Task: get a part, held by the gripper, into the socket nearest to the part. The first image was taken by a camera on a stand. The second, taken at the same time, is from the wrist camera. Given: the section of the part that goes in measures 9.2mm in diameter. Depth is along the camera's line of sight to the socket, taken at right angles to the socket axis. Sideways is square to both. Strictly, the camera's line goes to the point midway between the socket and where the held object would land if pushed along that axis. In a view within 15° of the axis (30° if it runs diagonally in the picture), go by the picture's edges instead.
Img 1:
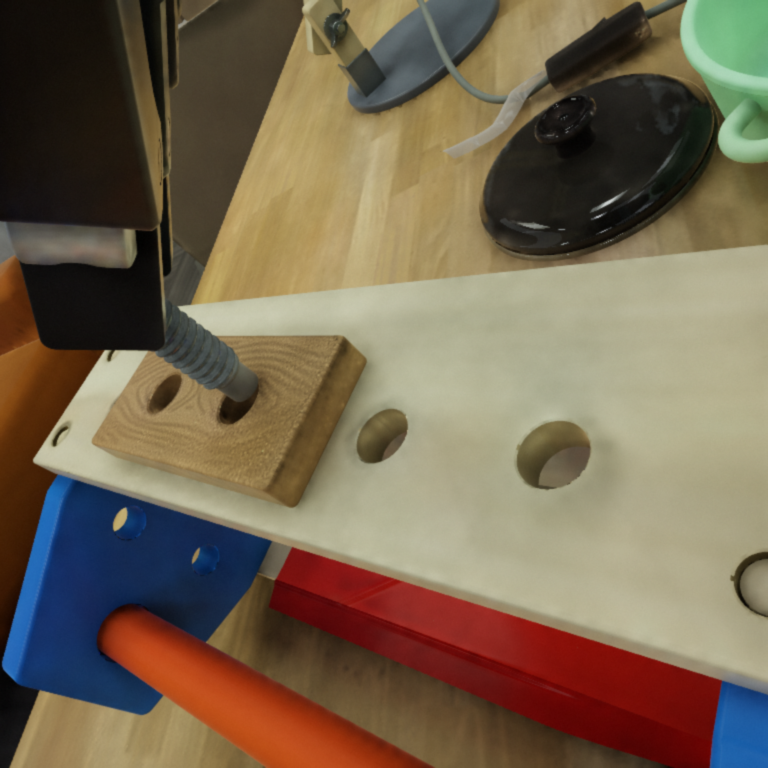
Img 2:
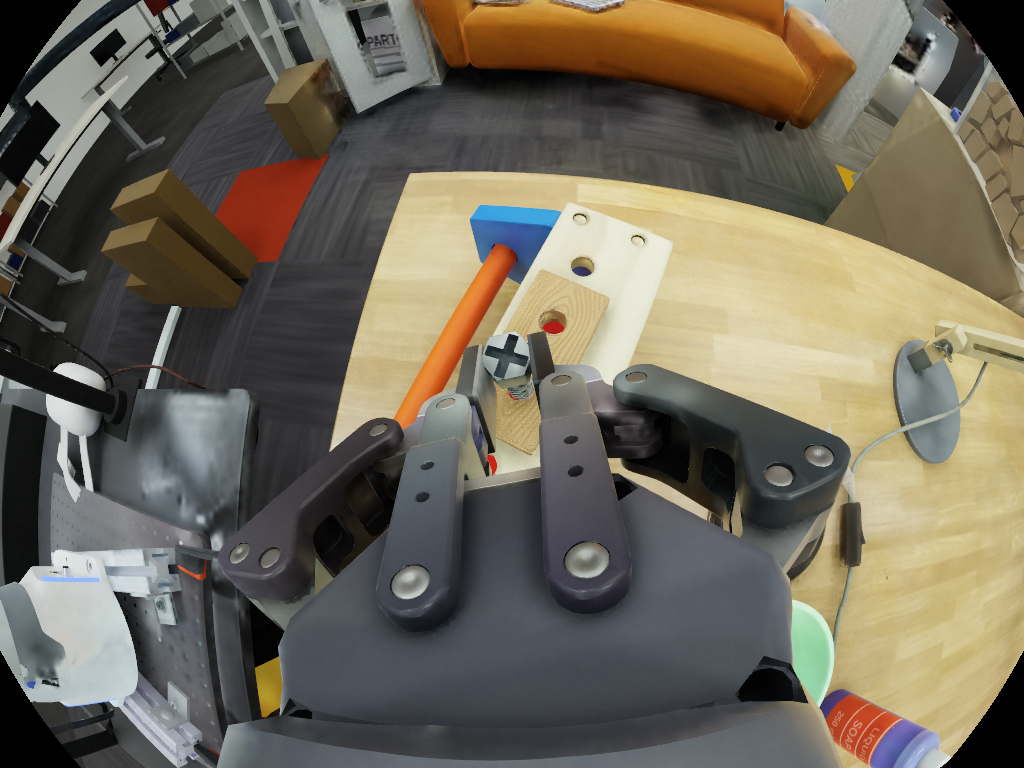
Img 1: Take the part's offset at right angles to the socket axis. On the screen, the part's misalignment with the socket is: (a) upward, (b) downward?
(a) upward
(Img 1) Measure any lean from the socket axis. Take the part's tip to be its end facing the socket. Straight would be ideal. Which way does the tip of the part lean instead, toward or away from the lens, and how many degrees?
Away from the lens, 4°
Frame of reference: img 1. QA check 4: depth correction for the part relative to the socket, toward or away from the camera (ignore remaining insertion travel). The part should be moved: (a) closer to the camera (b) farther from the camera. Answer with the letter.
b
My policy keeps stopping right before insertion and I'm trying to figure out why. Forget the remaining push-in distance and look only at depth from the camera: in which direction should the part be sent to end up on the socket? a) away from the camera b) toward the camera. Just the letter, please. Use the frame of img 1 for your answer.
a
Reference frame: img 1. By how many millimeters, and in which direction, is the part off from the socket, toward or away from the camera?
1.0 mm toward the camera
